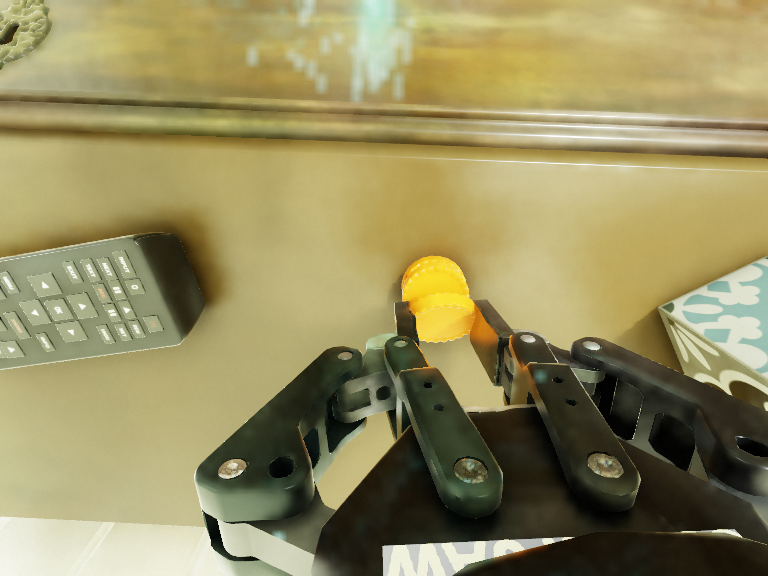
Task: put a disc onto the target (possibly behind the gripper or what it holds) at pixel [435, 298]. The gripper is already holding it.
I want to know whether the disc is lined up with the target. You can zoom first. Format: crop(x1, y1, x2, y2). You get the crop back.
crop(360, 250, 490, 380)
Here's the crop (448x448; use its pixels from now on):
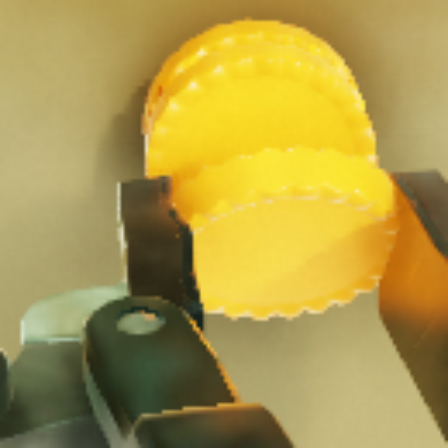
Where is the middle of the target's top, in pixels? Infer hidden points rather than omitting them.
(261, 166)
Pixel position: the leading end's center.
(276, 216)
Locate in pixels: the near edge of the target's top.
(235, 60)
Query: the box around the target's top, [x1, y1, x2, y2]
[146, 58, 377, 267]
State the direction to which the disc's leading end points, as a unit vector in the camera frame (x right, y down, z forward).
[-0.04, -0.79, 0.61]
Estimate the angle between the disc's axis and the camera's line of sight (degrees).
57°
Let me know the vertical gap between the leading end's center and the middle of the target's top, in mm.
9.5 mm
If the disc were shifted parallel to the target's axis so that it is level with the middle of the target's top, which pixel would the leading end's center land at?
(268, 185)
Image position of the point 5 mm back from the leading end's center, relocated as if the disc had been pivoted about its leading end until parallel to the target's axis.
(280, 234)
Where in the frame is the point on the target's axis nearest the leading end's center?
(268, 196)
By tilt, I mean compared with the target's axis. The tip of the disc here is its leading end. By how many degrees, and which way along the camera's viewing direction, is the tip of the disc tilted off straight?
29° toward the camera
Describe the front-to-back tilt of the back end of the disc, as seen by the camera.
Leaning away from the camera
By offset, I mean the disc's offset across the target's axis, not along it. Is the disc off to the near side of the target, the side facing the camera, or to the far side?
far
